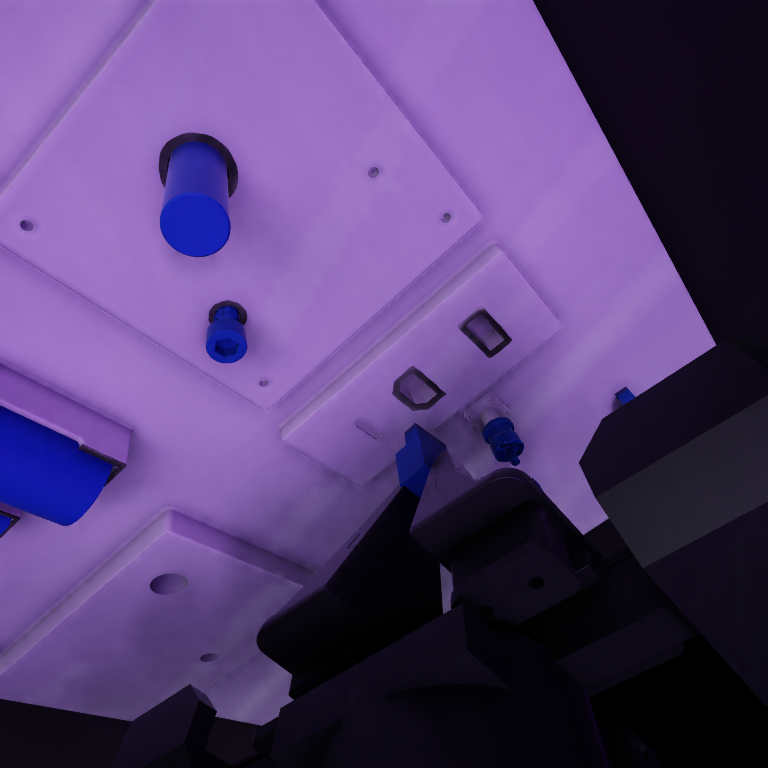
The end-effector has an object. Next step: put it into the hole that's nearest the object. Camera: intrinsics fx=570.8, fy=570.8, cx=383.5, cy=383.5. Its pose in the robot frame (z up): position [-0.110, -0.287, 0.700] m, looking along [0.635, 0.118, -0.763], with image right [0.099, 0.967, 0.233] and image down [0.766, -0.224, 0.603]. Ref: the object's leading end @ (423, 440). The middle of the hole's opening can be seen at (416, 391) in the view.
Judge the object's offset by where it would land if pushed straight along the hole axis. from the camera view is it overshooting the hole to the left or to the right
to the left

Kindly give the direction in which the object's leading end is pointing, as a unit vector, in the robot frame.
[0.09, 0.15, -0.98]

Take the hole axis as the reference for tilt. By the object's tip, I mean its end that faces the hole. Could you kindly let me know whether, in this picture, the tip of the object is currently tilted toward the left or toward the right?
The tip is tilted toward the right.

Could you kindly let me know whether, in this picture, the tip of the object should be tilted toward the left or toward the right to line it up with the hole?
The tip should be tilted toward the left.

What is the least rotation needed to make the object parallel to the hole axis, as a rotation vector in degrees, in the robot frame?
[-8, 5, 0]

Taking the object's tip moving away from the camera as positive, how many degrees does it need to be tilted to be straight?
-7°

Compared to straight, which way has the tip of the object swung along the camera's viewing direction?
Away from the camera

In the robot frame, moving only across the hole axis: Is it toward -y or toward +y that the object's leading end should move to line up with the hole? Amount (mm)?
+y, 5.3 mm

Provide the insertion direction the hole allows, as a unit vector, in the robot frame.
[0.00, 0.00, -1.00]

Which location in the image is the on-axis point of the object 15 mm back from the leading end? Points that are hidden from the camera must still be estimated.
(429, 467)

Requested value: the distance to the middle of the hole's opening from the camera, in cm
23.9 cm

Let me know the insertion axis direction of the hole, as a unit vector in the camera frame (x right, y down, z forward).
[-0.23, -0.60, 0.76]

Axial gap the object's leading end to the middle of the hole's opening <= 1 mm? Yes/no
no

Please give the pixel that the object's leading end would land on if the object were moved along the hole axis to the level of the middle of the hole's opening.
(404, 395)

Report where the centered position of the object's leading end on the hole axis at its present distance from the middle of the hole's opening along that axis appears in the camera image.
(436, 435)
